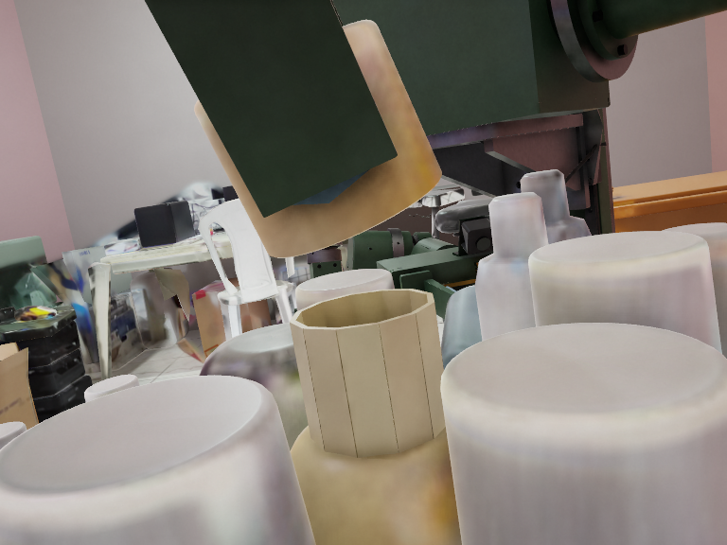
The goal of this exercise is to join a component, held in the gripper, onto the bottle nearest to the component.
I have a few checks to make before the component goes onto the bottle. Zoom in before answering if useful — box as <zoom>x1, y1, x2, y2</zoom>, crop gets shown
<zoom>120, 70, 490, 440</zoom>
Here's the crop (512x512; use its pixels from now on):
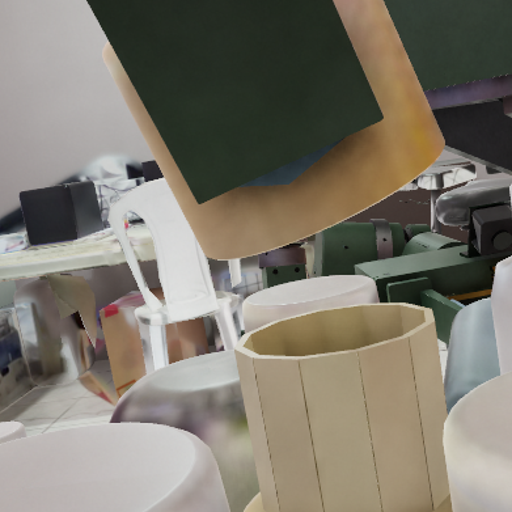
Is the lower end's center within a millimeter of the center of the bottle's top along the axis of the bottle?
no
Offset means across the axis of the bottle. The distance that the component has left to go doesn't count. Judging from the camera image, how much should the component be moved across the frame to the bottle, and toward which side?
1.5 mm toward the left
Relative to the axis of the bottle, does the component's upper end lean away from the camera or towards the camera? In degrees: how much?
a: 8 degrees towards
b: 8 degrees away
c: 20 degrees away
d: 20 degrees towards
a
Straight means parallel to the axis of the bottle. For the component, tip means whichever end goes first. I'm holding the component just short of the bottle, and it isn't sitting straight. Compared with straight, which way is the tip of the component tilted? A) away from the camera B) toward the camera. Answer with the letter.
A
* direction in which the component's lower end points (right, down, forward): [0.41, 0.86, 0.30]
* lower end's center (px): [323, 197]
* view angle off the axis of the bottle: 77 degrees
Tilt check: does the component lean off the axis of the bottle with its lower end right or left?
right
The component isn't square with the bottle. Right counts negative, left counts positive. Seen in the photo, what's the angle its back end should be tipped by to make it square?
-16°
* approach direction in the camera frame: [0.15, 0.97, 0.17]
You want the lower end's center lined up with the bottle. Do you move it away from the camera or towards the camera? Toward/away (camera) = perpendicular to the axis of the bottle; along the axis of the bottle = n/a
away
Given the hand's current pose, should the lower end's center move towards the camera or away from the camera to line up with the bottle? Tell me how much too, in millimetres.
8.7 mm away
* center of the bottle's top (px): [335, 328]
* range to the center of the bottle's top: 13.3 cm
